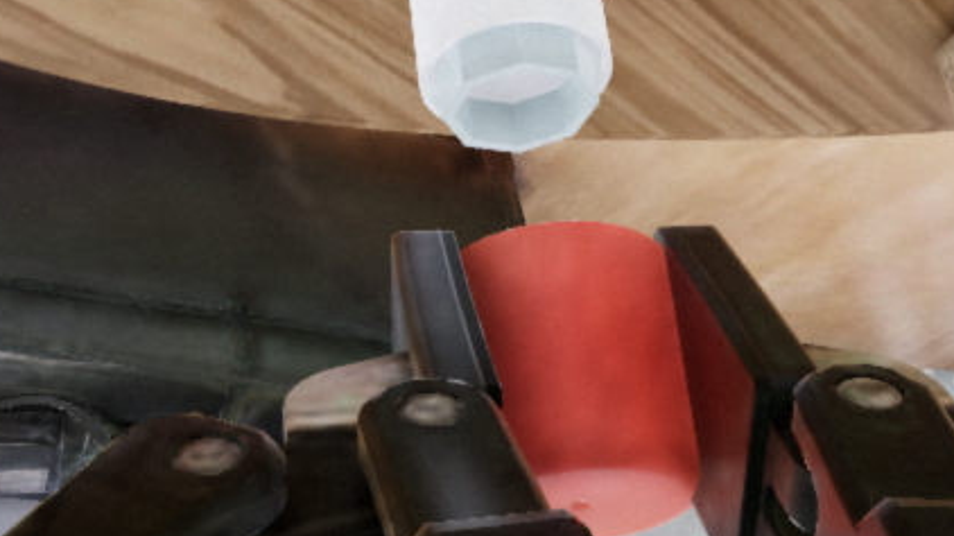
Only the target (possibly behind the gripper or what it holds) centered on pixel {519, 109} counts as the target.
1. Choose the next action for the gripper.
It's lined up and straight, so push it straight on.
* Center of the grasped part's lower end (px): (550, 279)
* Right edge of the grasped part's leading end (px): (670, 264)
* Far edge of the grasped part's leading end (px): (557, 331)
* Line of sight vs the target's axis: 56°
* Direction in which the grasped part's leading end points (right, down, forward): [-0.05, -0.87, 0.50]
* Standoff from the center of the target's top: 24 mm
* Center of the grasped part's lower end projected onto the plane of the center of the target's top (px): (524, 99)
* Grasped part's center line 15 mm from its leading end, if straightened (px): (568, 404)
